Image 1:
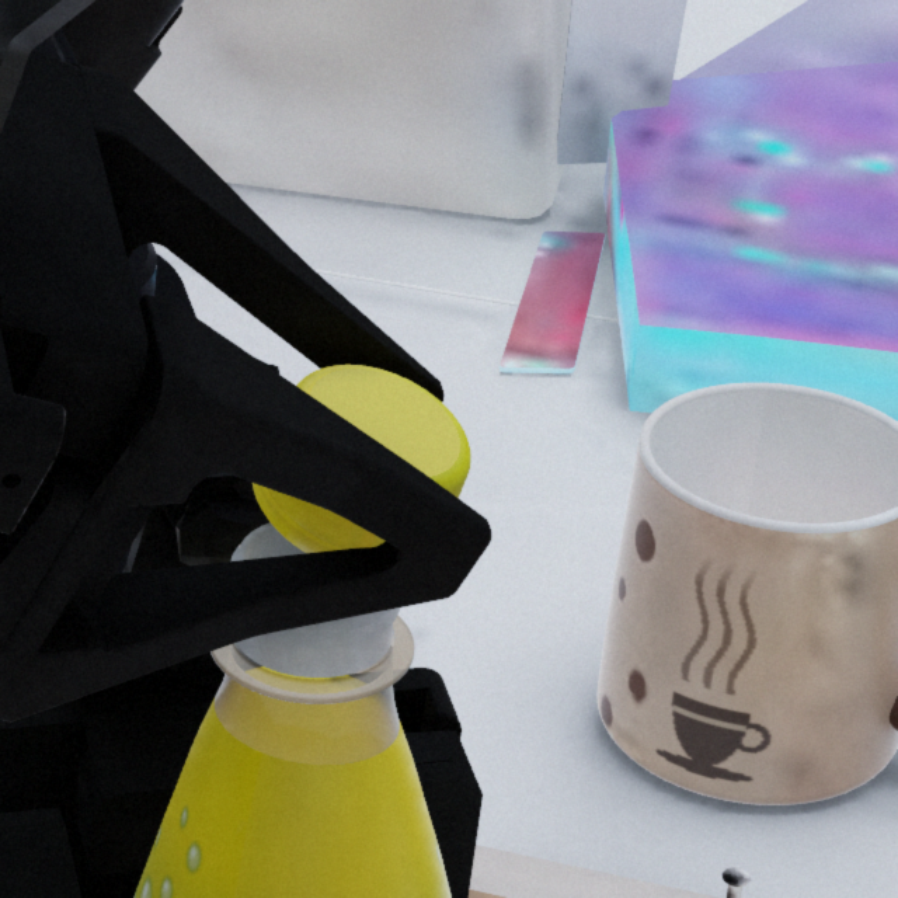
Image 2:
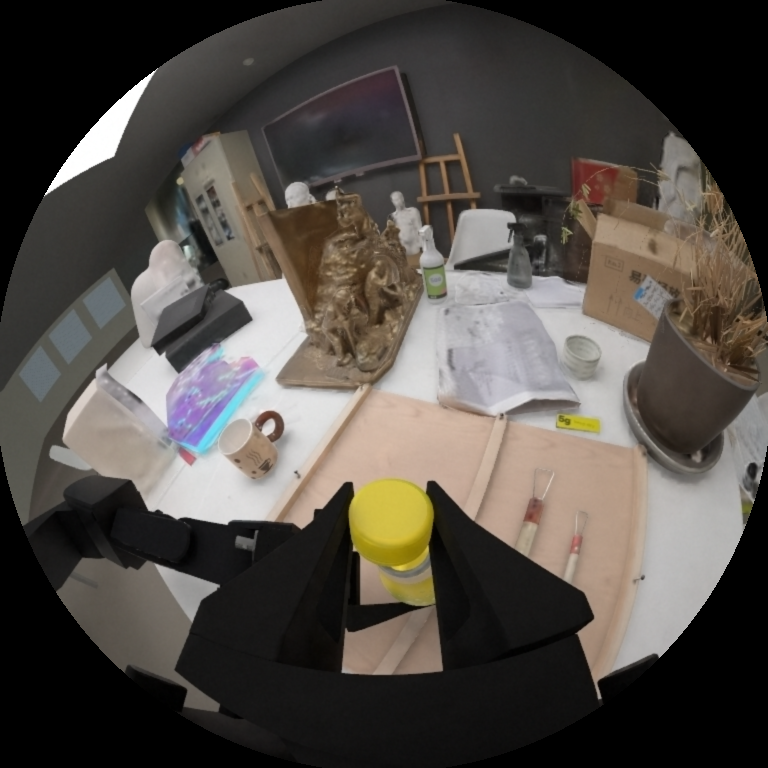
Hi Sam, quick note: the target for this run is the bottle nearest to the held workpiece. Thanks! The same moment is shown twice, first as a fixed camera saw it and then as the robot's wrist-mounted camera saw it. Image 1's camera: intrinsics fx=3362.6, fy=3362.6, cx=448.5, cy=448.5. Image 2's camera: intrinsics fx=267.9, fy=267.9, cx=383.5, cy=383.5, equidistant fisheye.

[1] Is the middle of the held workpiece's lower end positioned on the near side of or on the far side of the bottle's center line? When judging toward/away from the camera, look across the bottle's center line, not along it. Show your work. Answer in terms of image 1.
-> Image 1: leading end at (344, 507), bottle at (317, 556)
Image 2: leading end at (390, 531), bottle at (402, 545)
Let g be the gap along the axis, d the offset away from image 1's camera, and s the offset to the right in image 1
s ≈ 3.7 mm
In image 1 it looks 7.9 mm out along the axis: 0.85 g + 0.52 d = 7.9
In image 2 it looks 7.1 mm out along the axis: 0.25 g + 0.8 d + 0.54 s = 7.1
Solving: g = 6.7 mm, d = 4.3 mm
=> Far side
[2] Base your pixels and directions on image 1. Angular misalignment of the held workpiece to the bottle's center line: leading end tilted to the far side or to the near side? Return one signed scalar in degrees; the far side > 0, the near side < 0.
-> 9
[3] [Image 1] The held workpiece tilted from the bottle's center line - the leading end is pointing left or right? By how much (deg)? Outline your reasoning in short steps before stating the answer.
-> Leading end at (344, 507)
10 mm back along its center line: (367, 460)
If it were straight, that would be at (348, 451)
The difference has a component of 19.0 px right
At about 6.49 px/mm, that's 19.0 / 6.49 = 2.9 mm
Its rear end leans asin(2.9 / 10) = 17° that way, so its leading end points left
=> Left, 17°
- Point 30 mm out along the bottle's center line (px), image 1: (328, 387)
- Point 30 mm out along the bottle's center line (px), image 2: (385, 528)
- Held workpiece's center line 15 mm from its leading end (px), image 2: (391, 512)
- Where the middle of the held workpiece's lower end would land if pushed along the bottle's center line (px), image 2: (394, 535)
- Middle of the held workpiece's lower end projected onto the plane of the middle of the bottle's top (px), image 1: (342, 543)
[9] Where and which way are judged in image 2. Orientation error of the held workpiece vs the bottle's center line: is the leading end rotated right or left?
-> Left
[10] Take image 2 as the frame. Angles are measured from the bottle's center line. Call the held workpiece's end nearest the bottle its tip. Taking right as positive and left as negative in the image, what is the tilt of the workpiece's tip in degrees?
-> -12°
